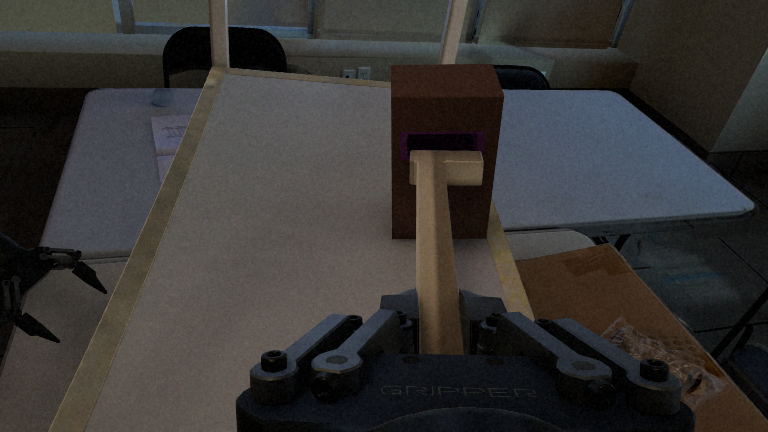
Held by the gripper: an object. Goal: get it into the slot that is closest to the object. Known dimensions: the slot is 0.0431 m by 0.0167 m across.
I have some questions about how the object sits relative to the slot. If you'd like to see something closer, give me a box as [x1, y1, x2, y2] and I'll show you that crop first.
[250, 70, 600, 420]
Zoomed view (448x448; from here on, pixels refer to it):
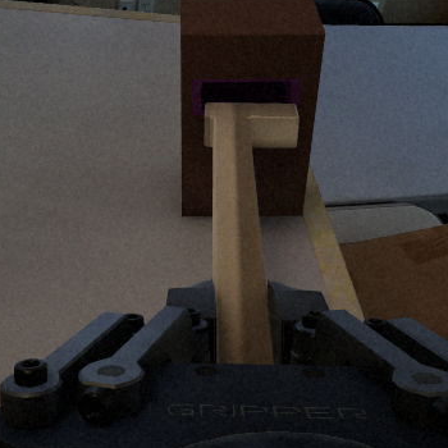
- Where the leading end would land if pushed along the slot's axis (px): x=247, y=103
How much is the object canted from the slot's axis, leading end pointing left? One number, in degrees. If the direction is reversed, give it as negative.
-1
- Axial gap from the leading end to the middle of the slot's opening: 13.4 mm
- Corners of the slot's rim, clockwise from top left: x=201, y=82, x=292, y=81, x=289, y=111, x=201, y=112
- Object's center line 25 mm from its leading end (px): x=252, y=141
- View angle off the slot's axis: 31 degrees
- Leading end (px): x=249, y=117
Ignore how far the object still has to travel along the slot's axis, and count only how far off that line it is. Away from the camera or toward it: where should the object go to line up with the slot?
Toward it
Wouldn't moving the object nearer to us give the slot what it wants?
Yes
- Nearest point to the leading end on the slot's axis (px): x=248, y=111
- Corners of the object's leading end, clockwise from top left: x=204, y=101, x=296, y=102, x=293, y=133, x=204, y=132
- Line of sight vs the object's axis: 25 degrees
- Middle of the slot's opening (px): x=245, y=97
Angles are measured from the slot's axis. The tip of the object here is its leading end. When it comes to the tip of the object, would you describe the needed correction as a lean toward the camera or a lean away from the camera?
Toward
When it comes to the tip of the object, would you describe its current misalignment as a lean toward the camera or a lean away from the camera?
Away
